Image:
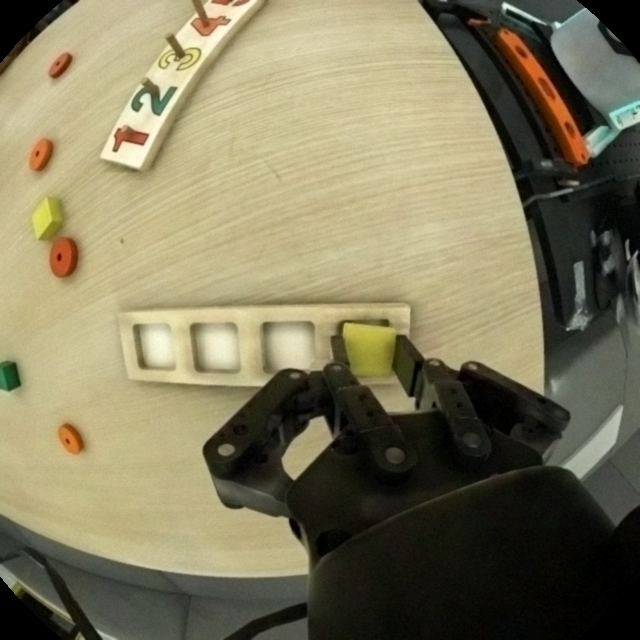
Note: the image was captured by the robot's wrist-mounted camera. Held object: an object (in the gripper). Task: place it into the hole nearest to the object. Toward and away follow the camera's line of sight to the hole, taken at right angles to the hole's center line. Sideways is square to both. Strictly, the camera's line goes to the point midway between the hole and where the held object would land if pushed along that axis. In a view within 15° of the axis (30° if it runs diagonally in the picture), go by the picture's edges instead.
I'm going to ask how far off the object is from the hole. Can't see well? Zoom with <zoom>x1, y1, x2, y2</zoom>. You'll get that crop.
<zoom>320, 270, 440, 390</zoom>
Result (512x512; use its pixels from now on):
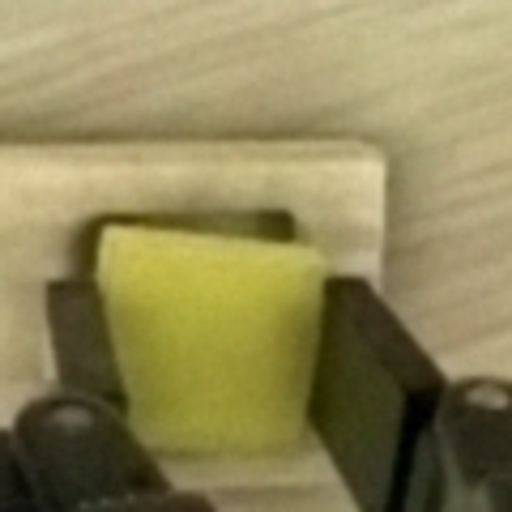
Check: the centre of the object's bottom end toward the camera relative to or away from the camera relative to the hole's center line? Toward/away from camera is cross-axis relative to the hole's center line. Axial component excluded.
Toward
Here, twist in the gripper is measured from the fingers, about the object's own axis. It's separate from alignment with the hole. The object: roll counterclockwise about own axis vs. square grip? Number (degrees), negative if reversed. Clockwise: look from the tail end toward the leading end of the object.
-7
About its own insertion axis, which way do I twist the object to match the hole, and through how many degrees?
Counterclockwise, through 8 degrees.
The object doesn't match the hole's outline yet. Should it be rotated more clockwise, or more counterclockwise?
It should be rotated more counterclockwise.
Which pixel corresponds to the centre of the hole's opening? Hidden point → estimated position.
(194, 327)
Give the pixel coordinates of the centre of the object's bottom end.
(194, 331)
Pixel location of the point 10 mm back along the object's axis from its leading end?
(208, 354)
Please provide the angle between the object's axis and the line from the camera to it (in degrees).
22°
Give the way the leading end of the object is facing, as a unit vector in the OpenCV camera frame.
[-0.05, -0.22, 0.97]
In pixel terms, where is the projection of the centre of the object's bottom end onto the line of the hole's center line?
(204, 343)
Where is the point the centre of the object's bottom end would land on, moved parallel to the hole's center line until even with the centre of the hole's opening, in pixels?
(185, 316)
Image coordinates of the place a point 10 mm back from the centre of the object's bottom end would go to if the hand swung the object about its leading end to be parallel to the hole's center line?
(205, 351)
